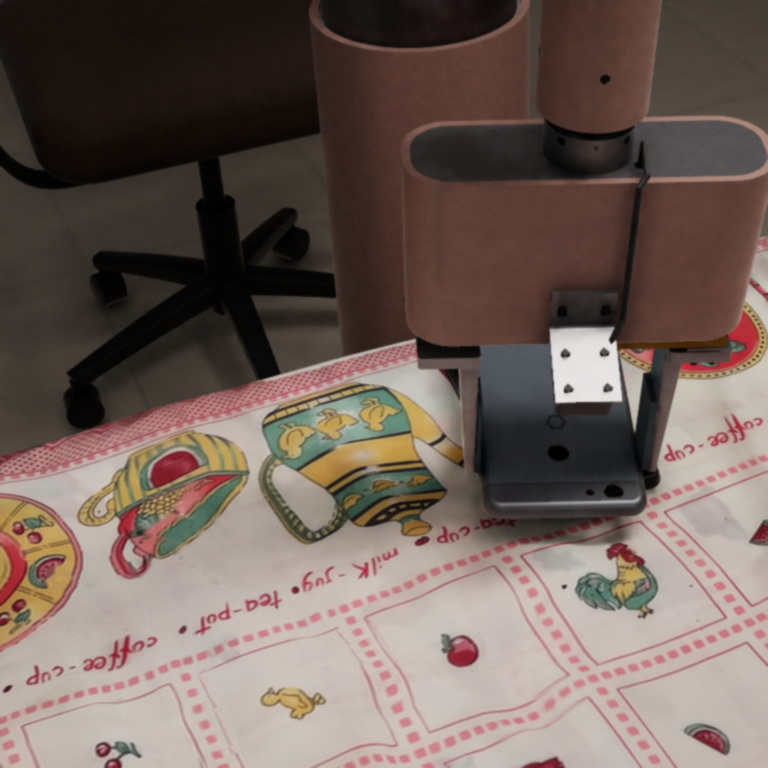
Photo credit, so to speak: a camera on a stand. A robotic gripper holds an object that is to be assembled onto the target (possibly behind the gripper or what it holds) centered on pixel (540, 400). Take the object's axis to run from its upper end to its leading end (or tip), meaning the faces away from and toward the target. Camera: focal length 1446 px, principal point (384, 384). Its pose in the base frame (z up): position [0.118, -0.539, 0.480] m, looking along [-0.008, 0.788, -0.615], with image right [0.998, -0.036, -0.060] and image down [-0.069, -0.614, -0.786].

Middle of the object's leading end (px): (549, 397)
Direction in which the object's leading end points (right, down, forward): [0.00, 0.69, 0.73]
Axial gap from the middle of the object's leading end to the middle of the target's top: 22.6 mm
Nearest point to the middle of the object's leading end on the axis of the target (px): (540, 365)
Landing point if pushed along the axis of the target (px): (548, 432)
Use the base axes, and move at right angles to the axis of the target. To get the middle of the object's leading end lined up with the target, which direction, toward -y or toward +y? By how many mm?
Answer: +y, 26.1 mm
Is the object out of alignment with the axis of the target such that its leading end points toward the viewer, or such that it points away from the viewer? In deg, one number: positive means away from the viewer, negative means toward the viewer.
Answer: 8
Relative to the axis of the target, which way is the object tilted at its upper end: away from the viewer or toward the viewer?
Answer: Toward
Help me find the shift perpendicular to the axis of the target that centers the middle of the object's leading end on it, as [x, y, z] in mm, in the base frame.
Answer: [-1.2, 26.1, 0.0]
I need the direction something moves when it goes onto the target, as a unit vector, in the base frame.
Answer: [0.00, 0.00, -1.00]
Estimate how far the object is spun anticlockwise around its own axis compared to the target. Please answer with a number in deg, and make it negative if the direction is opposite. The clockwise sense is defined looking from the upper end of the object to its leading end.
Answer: -14
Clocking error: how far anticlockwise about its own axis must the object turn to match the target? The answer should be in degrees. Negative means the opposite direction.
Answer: 14
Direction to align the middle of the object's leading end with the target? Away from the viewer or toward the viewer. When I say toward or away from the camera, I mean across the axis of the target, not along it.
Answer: Away
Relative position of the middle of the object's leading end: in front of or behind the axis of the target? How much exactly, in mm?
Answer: In front, 25.7 mm
